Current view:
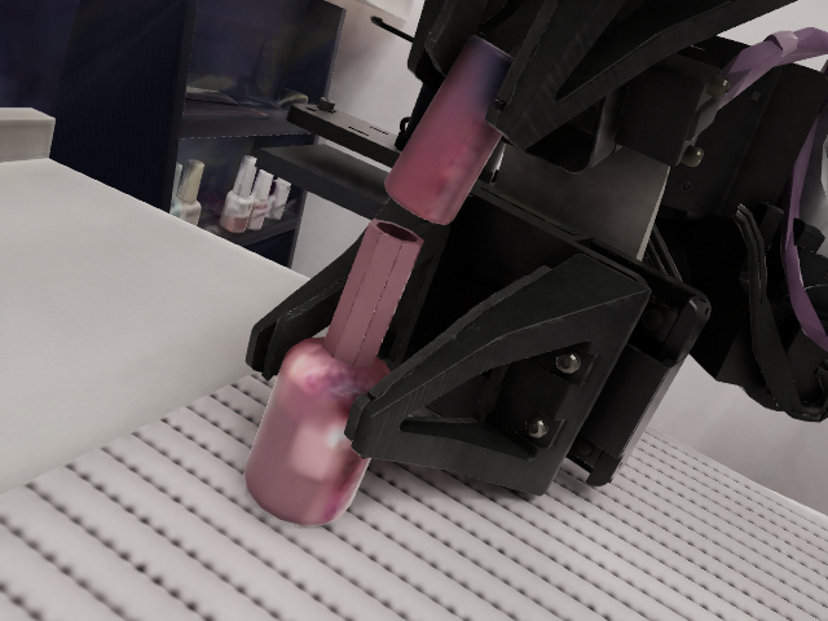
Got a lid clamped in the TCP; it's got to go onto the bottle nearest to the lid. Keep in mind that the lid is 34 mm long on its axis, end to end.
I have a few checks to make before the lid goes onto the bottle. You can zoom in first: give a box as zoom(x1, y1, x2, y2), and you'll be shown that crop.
zoom(250, 0, 610, 360)
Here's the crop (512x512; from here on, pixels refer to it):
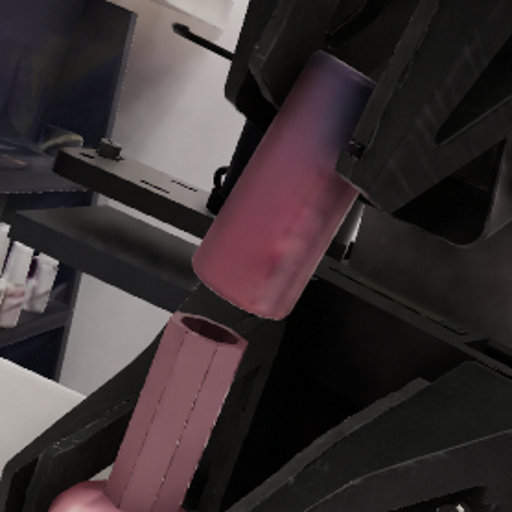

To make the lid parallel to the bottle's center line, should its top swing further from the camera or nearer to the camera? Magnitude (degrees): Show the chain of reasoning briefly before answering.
If it were straight, the lid would be seen about 78° from end-on
It's seen about 75° from end-on
Its top leans 78 - 75 = 3° nearer to the camera, so its bottom points further from the camera
So: further, 3 degrees

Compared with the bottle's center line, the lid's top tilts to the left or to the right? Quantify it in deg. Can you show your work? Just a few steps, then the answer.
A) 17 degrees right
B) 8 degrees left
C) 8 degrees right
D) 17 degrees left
Bottom at (238, 291)
30 mm back along its center line: (348, 101)
If it were straight, that would be at (318, 85)
The difference has a component of 33.2 px to the right
At about 7.5 px/mm, that's 33.2 / 7.5 = 4.4 mm
Its top leans asin(4.4 / 30) = 8° that way, so its bottom points to the left
So: C
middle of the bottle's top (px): (209, 329)
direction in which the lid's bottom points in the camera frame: [-0.49, 0.78, 0.38]
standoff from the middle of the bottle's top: 6.3 mm
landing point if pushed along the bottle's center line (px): (222, 331)
